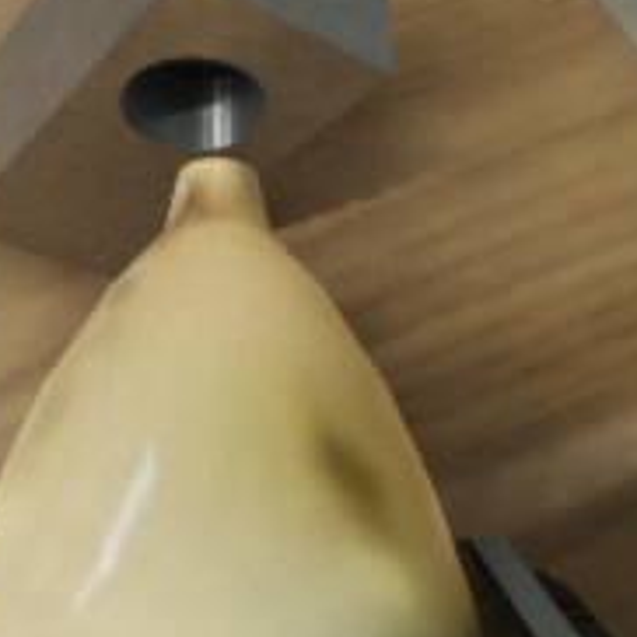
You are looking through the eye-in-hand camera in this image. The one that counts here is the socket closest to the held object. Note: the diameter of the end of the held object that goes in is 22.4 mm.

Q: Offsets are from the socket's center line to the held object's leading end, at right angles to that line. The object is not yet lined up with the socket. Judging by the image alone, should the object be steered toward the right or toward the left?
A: Toward the left
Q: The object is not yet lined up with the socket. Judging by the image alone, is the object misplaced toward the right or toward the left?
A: Toward the right
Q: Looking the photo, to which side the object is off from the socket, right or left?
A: Right
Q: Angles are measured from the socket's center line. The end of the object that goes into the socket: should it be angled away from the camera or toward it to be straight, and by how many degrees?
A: Away from the camera, 8°
